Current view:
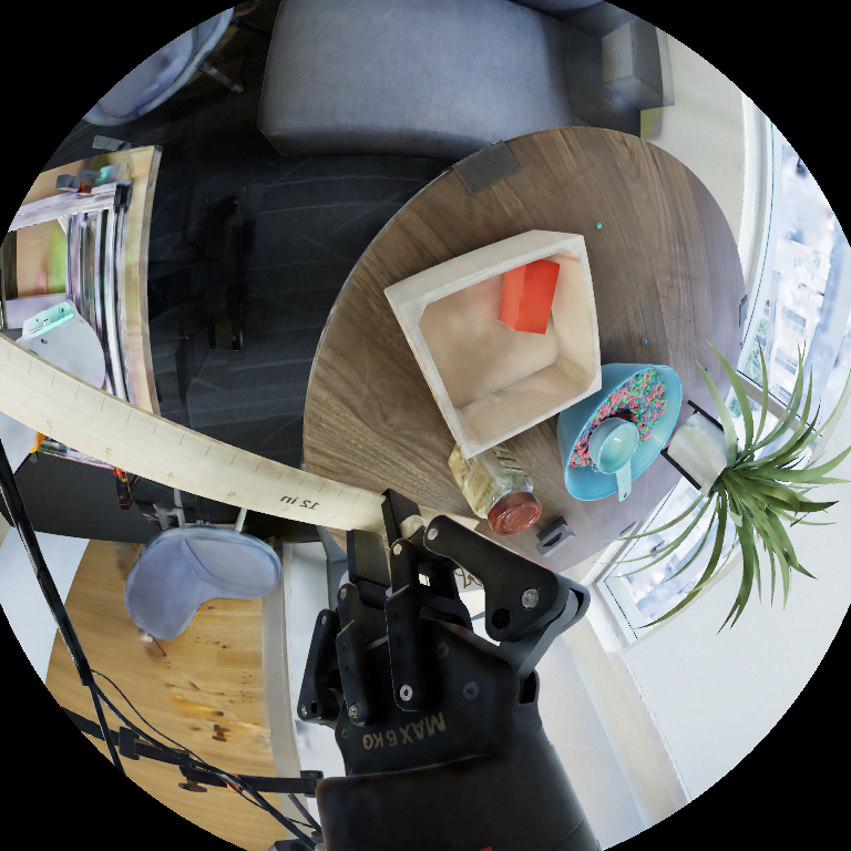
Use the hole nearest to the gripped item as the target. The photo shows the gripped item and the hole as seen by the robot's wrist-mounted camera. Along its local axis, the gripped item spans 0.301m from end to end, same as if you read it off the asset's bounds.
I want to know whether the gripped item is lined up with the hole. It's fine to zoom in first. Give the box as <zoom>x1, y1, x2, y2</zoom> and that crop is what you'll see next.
<zoom>410, 460, 570, 620</zoom>
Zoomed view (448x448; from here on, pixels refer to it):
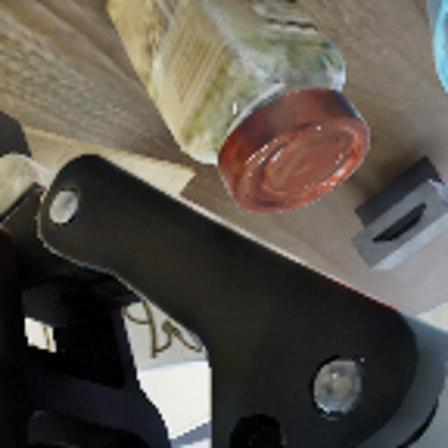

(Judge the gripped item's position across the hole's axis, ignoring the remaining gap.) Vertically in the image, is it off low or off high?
Low

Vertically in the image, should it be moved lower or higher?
Higher

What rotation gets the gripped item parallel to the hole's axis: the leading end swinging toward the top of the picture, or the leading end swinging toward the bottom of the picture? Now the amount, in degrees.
Unclear from this view: somewhere between 40° up and 11° down. A closer look or another angle would help.

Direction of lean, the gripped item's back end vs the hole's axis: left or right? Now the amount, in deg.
Hard to tell from this view: probably between 38° left and 13° right. I'd look again from closer, or from another side.
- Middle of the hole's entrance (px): (401, 226)
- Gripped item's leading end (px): (153, 205)
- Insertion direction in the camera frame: [0.59, 0.35, 0.72]
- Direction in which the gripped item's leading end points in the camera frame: [0.59, 0.35, 0.73]
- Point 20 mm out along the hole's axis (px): (391, 225)

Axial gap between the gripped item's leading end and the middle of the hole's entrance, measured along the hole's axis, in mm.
Can't tell exactly when looking along the axis: about 218 to 267 mm. A look from the side would help.
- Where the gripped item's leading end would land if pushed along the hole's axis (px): (391, 234)
